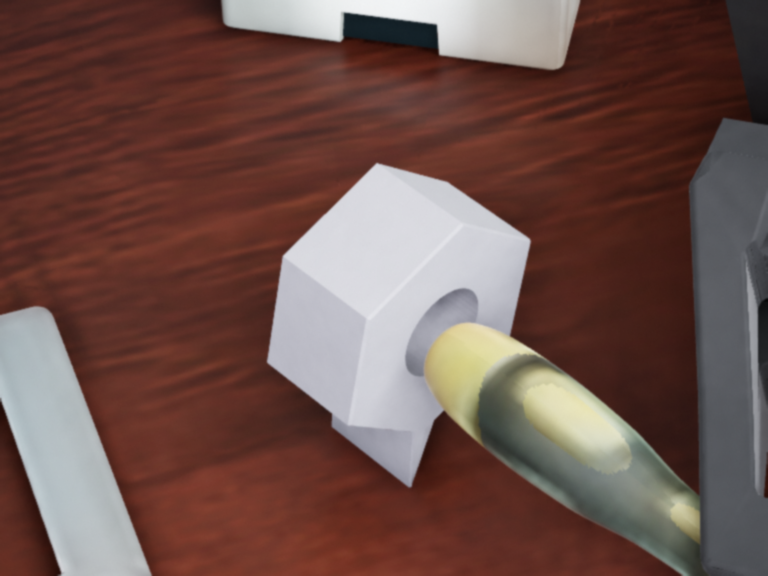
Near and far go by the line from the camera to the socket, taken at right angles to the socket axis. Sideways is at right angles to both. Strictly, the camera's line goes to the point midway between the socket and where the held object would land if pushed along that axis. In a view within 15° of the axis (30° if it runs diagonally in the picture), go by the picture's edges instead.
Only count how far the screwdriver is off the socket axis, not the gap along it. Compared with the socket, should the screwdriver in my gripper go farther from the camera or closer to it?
It should go farther from the camera.
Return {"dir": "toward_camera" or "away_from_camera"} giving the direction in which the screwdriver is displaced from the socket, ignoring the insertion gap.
{"dir": "toward_camera"}
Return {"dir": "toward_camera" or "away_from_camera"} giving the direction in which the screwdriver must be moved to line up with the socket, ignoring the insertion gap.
{"dir": "away_from_camera"}
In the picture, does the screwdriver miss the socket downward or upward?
It misses downward in the picture.
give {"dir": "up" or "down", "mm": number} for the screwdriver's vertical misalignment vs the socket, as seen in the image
{"dir": "down", "mm": 2.4}
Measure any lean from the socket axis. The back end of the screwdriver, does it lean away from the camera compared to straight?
No
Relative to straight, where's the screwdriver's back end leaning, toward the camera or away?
It's leaning toward the camera.
